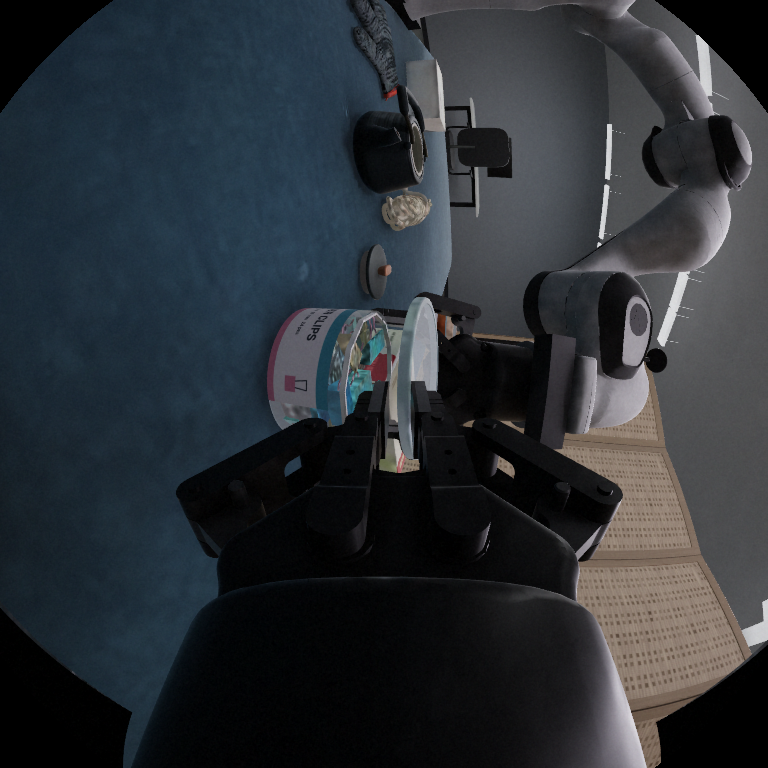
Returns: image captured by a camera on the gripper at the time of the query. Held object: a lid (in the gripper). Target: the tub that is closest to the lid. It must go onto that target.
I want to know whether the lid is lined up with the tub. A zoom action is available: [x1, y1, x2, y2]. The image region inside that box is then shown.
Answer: [240, 260, 500, 520]
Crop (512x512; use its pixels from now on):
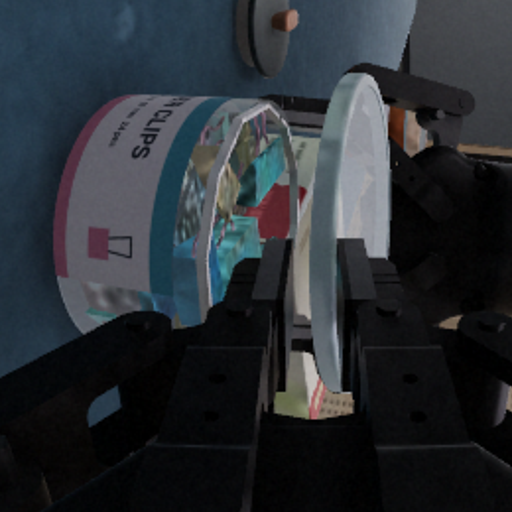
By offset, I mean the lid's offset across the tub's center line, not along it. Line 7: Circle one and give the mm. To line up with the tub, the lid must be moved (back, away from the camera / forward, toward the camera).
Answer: Back, away from the camera, 11.1 mm
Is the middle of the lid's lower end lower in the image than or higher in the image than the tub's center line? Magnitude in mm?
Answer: Higher, 5.2 mm
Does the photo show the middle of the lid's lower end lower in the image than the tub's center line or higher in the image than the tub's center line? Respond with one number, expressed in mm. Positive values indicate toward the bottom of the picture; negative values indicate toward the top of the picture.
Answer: -5.2
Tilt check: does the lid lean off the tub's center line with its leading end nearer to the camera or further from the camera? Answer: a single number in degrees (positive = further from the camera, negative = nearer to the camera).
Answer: +0.3
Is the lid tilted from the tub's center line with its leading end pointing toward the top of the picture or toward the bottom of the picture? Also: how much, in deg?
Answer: Down, 2.9°
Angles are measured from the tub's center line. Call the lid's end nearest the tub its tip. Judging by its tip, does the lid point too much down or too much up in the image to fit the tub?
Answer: down
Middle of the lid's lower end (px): (350, 233)
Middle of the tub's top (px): (261, 239)
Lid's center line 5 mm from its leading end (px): (365, 233)
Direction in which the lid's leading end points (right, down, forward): [-0.95, -0.05, 0.30]
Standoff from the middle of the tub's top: 33.5 mm
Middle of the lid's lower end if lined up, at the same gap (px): (354, 249)
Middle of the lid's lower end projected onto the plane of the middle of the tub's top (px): (252, 223)
